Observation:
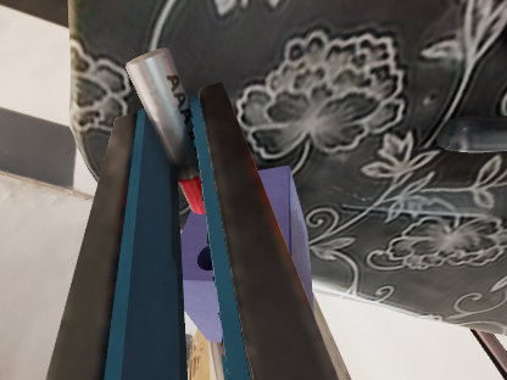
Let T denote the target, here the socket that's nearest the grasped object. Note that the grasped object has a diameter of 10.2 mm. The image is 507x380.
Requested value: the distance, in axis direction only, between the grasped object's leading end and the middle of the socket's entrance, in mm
22 mm
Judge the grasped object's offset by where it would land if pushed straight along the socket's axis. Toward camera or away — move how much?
3 mm away from the camera.
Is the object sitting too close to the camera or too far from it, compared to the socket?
Too close
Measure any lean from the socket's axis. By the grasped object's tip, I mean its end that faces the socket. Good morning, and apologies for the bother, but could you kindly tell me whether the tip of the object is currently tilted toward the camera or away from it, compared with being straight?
Away
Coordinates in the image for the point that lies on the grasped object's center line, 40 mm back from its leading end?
[153, 74]
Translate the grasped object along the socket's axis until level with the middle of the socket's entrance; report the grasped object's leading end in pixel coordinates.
[231, 252]
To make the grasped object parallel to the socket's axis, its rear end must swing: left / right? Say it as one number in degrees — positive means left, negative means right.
3
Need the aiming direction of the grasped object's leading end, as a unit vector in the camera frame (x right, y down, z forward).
[0.33, 0.81, 0.48]
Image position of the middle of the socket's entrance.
[211, 256]
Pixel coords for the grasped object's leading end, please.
[208, 205]
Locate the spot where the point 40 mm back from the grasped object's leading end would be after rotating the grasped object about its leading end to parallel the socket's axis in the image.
[144, 77]
